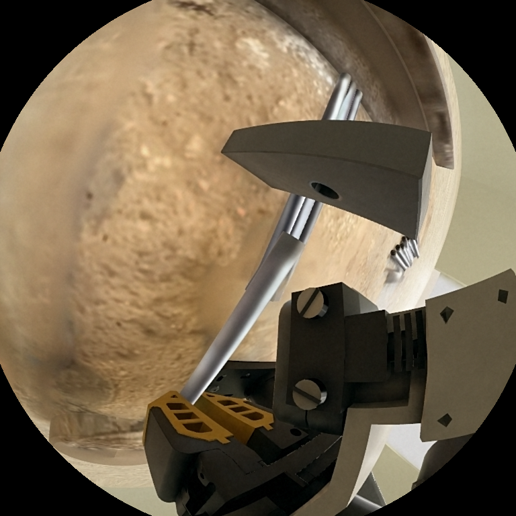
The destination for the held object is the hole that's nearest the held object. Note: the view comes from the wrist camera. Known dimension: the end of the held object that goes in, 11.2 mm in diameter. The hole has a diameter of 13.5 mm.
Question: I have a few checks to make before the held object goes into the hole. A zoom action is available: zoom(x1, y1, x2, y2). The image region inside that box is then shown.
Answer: zoom(210, 160, 380, 330)
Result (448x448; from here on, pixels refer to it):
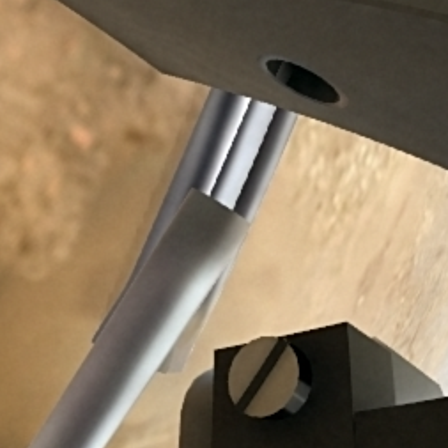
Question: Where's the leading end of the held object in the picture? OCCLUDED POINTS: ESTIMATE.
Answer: (221, 206)
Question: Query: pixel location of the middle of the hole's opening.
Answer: (302, 81)
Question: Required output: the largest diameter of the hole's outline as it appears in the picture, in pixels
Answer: 83
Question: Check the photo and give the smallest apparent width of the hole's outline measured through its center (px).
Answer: 25
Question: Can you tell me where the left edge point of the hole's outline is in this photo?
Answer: (265, 62)
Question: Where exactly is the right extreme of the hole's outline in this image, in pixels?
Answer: (338, 101)
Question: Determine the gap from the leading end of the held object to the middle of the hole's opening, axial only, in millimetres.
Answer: 25.0
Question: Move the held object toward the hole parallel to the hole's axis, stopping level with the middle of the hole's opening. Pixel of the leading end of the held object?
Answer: (289, 73)
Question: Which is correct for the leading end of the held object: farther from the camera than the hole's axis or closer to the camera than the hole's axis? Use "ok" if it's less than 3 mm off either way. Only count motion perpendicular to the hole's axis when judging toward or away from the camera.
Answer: ok
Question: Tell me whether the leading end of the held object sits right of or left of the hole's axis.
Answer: Left
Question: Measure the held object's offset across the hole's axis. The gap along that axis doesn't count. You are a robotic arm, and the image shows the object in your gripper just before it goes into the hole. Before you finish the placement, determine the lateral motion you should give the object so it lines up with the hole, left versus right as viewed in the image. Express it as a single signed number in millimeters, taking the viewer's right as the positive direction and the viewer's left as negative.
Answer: +2.5 mm
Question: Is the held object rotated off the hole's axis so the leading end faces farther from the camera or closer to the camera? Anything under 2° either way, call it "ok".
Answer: Farther
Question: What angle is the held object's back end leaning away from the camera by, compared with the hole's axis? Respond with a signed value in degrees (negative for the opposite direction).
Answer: -3.0
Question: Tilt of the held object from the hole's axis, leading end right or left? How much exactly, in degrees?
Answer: 3.8° right
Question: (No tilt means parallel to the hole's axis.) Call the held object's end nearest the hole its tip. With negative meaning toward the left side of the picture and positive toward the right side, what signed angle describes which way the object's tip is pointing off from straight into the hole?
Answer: +3.8°
